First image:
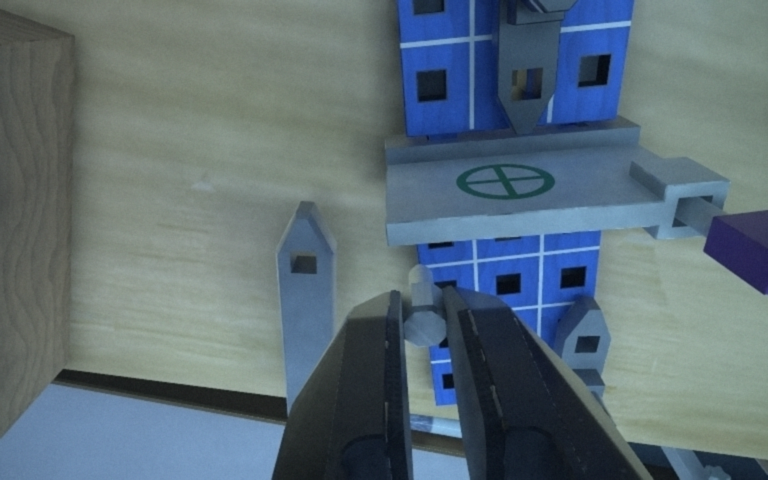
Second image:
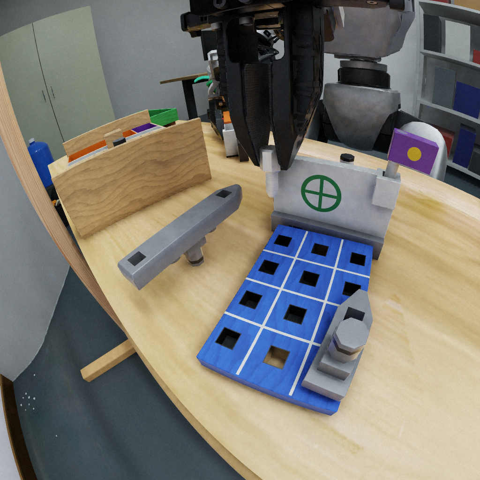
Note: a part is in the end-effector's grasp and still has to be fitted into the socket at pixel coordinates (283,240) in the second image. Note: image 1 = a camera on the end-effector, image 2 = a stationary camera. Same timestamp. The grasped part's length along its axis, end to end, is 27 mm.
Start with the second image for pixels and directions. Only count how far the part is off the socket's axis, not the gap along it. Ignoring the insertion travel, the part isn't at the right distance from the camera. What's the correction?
Bring it closer to the camera.
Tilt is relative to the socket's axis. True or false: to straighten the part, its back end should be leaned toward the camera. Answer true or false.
true
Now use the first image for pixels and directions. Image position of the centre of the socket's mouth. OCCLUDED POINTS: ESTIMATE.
(440, 236)
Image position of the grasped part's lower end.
(420, 270)
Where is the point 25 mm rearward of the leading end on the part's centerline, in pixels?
(424, 323)
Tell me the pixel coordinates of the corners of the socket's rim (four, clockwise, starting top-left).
(427, 227), (451, 224), (453, 245), (429, 248)
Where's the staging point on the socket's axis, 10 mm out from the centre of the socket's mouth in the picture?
(443, 251)
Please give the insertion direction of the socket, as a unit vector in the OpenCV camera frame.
[0.01, -0.48, 0.88]
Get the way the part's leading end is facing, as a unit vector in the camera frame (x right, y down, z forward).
[0.04, -0.41, 0.91]
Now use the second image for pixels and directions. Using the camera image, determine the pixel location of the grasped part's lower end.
(272, 196)
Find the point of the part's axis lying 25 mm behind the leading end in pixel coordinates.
(271, 151)
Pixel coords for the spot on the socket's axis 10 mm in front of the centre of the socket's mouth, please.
(283, 227)
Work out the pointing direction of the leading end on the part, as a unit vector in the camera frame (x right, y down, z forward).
[0.08, 0.80, 0.59]
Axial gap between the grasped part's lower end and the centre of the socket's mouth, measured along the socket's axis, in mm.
26 mm
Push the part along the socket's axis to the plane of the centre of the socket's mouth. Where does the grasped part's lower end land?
(273, 233)
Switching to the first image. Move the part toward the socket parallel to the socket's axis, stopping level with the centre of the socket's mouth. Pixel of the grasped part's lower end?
(415, 227)
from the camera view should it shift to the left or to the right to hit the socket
to the right
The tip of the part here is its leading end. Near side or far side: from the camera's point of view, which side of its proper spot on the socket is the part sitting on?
Near side
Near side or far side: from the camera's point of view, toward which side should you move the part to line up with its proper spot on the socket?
Far side
